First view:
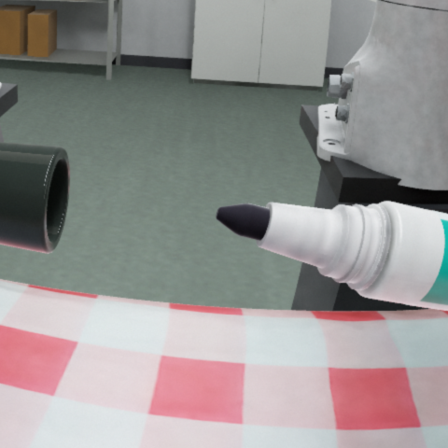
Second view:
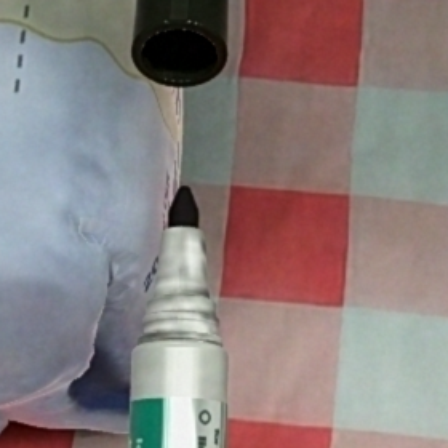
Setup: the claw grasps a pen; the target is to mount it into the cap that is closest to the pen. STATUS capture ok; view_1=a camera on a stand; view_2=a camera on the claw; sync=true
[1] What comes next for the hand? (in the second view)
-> Swing the pen's back end 12° toward the camera, pivoting on its leading end. Shift the pen 2.0 mm left. Then push it straight in.
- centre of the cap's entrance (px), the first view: (57, 200)
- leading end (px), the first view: (217, 212)
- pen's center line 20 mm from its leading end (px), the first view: (336, 240)
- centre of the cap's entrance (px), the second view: (179, 56)
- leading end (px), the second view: (184, 186)
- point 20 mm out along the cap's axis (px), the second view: (173, 163)
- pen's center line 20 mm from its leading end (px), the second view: (181, 309)
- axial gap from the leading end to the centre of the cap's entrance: 23.9 mm
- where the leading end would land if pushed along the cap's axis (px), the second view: (191, 59)
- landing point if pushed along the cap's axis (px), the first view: (61, 197)
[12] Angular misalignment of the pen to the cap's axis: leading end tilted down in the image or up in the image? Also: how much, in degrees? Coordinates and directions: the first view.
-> 10° up
